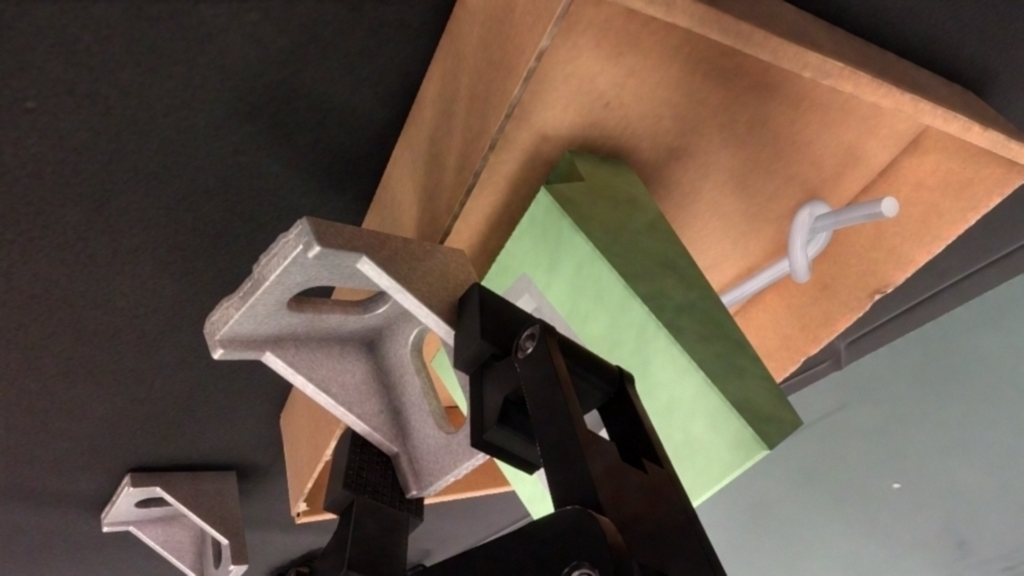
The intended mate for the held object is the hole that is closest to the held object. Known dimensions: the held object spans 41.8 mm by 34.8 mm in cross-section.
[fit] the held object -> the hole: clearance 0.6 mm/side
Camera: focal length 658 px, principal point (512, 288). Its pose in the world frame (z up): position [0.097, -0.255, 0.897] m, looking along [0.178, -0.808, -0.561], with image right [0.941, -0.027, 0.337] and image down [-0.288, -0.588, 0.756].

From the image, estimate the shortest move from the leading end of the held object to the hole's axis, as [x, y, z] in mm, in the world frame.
[-12.3, -22.1, 1.6]
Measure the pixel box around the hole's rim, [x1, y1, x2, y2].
[469, 285, 621, 480]
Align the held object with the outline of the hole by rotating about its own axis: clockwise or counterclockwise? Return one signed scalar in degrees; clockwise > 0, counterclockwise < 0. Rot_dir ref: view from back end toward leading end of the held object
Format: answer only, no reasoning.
-8
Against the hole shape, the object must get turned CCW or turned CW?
CCW
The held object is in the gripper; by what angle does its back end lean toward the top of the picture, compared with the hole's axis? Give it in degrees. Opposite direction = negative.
11
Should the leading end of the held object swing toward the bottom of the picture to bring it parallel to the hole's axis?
No
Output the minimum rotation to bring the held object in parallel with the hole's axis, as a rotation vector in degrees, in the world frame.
[7, 3, 15]
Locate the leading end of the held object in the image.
(452, 366)
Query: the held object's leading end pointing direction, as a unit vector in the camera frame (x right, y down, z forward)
[0.61, 0.08, 0.79]
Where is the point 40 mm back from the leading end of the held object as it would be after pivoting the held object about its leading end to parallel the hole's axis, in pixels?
(271, 428)
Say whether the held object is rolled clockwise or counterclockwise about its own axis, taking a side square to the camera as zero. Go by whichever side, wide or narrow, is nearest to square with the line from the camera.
Counterclockwise
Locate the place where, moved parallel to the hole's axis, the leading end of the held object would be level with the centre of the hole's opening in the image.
(580, 323)
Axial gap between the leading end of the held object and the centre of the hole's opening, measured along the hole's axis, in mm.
43.3 mm
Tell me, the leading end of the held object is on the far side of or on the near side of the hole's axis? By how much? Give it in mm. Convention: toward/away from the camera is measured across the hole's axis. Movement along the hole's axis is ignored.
Near side, 22.8 mm
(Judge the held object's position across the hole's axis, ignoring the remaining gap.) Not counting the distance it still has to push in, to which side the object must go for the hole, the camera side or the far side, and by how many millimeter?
To the far side, 22.8 mm.
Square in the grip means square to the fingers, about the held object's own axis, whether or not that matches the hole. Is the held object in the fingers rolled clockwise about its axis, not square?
Yes
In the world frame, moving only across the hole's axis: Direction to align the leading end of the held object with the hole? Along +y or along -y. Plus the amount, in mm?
-y, 22.1 mm
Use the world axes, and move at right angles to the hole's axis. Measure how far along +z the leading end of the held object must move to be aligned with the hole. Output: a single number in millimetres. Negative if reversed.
1.6
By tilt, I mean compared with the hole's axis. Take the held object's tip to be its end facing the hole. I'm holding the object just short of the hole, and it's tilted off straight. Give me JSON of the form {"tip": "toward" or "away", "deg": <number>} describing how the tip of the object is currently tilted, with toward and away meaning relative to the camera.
{"tip": "away", "deg": 12}
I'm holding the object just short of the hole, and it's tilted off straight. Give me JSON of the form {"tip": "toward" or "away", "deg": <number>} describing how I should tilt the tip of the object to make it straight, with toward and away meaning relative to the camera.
{"tip": "toward", "deg": 12}
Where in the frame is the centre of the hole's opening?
(537, 384)
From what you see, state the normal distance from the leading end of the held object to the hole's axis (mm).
25.4 mm
